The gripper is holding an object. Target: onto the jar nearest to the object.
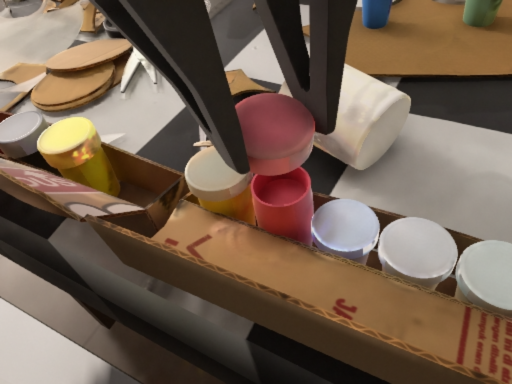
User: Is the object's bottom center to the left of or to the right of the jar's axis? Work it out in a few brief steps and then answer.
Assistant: Bottom at (269, 141), jar at (280, 183)
Gap along the axis ≈ 28.2 mm
Pushed straight on, it lands at (277, 193)
Its miss has a component of 3.8 px to the left
Scale that way ≈ 2.44 px/mm
Offset = 3.8 / 2.44 = 1.6 mm
Final answer: Left
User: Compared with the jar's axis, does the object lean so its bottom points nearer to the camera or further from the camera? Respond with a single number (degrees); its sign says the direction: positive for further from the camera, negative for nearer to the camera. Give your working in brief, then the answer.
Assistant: If it were straight, the object would be seen about 49° from end-on
It's seen about 40° from end-on
Its rear end leans 49 - 40 = 9° nearer to the camera, so its bottom points further from the camera
Final answer: 9
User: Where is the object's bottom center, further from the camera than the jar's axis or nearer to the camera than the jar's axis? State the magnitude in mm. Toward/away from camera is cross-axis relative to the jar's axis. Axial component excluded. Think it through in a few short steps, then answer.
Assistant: Bottom at (269, 141), jar at (280, 183)
Gap along the axis ≈ 28.2 mm
Pushed straight on, it lands at (277, 193)
Its miss has a component of 9.3 px nearer to the camera
Scale that way ≈ 1.8 px/mm
Offset = 9.3 / 1.8 = 5.2 mm
Final answer: 5.2 mm nearer
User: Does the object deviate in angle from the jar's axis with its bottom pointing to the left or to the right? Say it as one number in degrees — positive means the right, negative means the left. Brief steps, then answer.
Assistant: Bottom at (269, 141)
10 mm back along its center line: (269, 121)
If it were straight, that would be at (266, 118)
The difference has a component of 3.0 px to the right
At about 3.0 px/mm, that's 3.0 / 3.0 = 1.0 mm
Its rear end leans asin(1.0 / 10) = 6° that way, so its bottom points to the left
Final answer: -6
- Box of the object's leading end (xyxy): [226, 109, 312, 176]
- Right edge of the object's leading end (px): (312, 137)
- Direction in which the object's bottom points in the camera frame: [0.03, 0.54, 0.84]
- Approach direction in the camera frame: [0.14, 0.66, 0.74]
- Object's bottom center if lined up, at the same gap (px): (272, 131)
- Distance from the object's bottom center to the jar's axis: 5.4 mm
